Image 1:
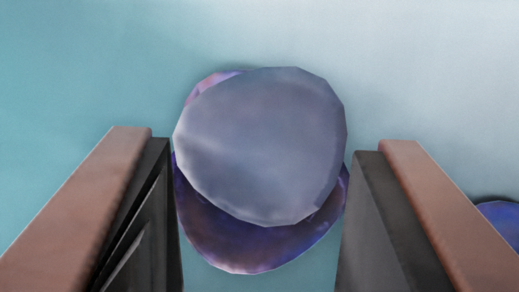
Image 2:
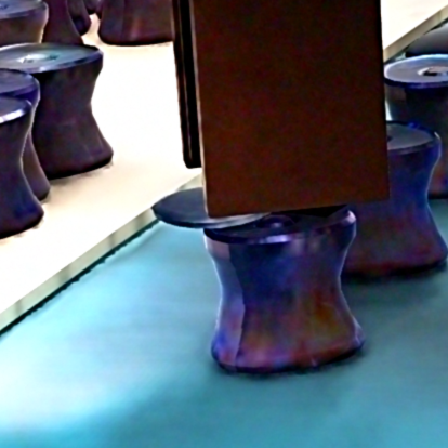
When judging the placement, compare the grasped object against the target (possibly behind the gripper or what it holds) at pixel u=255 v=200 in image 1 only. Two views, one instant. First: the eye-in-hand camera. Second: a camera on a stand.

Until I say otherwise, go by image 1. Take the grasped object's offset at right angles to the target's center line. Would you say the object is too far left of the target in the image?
No
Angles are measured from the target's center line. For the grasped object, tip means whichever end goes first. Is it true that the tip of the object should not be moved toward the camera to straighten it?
No
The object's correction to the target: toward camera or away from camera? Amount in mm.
Away from camera, 8 mm.
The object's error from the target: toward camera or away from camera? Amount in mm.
Toward camera, 8 mm.
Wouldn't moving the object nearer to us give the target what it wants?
No
